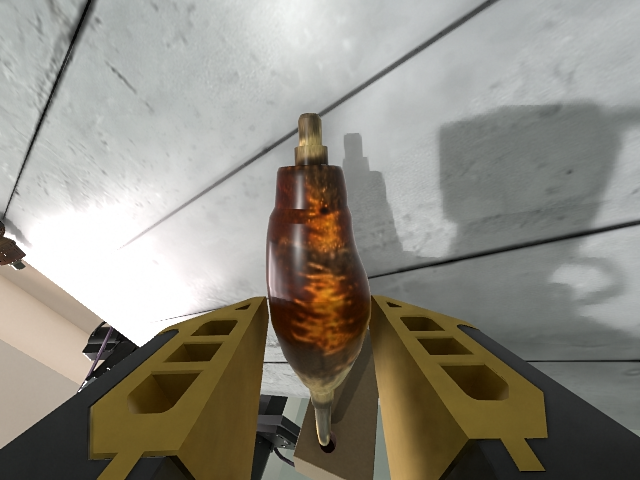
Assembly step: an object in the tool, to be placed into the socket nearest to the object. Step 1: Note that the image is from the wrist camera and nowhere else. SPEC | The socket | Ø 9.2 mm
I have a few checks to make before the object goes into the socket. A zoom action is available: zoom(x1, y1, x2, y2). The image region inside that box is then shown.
zoom(280, 380, 380, 480)
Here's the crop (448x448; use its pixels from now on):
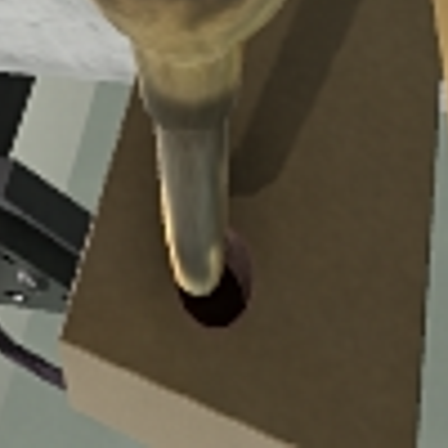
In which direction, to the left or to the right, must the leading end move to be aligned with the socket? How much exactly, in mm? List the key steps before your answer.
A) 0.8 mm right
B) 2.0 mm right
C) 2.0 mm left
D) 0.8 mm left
Leading end at (198, 270), socket at (214, 274)
Gap along the axis ≈ 3.3 mm
Pushed straight in, it lands at (197, 277)
Its miss has a component of 16.7 px to the left
Scale that way ≈ 8.37 px/mm
Offset = 16.7 / 8.37 = 2.0 mm
Final answer: B
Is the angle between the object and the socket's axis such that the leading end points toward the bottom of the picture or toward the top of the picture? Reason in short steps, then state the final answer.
Leading end at (198, 270)
30 mm back along its center line: (186, 77)
If it were straight, that would be at (209, 184)
The difference has a component of 111.9 px toward the top of the picture
At about 11.86 px/mm, that's 111.9 / 11.86 = 9.4 mm
Its back end leans asin(9.4 / 30) = 18° that way, so its leading end points toward the bottom of the picture
Final answer: down
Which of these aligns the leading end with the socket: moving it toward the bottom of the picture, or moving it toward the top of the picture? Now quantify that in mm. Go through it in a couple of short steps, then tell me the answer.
Leading end at (198, 270), socket at (214, 274)
Gap along the axis ≈ 3.3 mm
Pushed straight in, it lands at (197, 277)
Its miss has a component of 3.4 px toward the bottom of the picture
Scale that way ≈ 11.4 px/mm
Offset = 3.4 / 11.4 = 0.3 mm
Final answer: 0.3 mm up
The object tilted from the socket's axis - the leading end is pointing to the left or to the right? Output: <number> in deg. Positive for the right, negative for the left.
4
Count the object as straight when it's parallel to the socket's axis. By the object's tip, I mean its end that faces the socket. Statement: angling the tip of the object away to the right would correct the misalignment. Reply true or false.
false
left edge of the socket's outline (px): (176, 274)
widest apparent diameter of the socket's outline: 104 px
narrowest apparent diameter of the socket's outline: 76 px
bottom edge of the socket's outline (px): (215, 328)
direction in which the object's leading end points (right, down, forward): [0.05, 0.96, 0.28]
